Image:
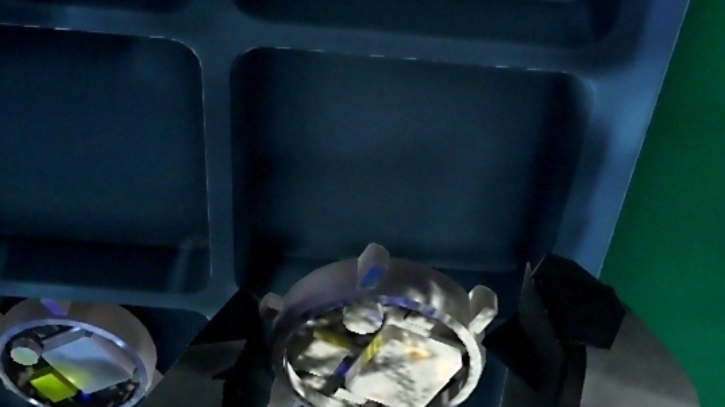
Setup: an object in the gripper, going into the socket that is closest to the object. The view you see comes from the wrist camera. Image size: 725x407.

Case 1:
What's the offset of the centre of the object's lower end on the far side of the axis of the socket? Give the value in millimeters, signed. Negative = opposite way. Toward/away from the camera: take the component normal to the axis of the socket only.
+7.9
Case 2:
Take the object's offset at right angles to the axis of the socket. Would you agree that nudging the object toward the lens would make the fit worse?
No
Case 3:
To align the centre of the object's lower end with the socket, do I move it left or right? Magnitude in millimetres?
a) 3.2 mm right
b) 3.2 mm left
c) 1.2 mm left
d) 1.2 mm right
a
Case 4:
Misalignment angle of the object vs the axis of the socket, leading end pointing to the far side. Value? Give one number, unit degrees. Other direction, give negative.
-2
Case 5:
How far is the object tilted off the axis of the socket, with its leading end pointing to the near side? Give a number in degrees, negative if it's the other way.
+2
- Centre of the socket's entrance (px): (399, 198)
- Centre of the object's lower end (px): (378, 323)
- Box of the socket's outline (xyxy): [231, 44, 599, 320]
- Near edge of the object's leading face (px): (379, 251)
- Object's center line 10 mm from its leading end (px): (376, 368)
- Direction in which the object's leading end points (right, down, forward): [0.03, -0.69, 0.73]
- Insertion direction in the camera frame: [0.02, -0.67, 0.74]
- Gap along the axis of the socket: 25.3 mm
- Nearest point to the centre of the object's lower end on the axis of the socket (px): (397, 293)
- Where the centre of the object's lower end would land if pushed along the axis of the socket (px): (381, 229)
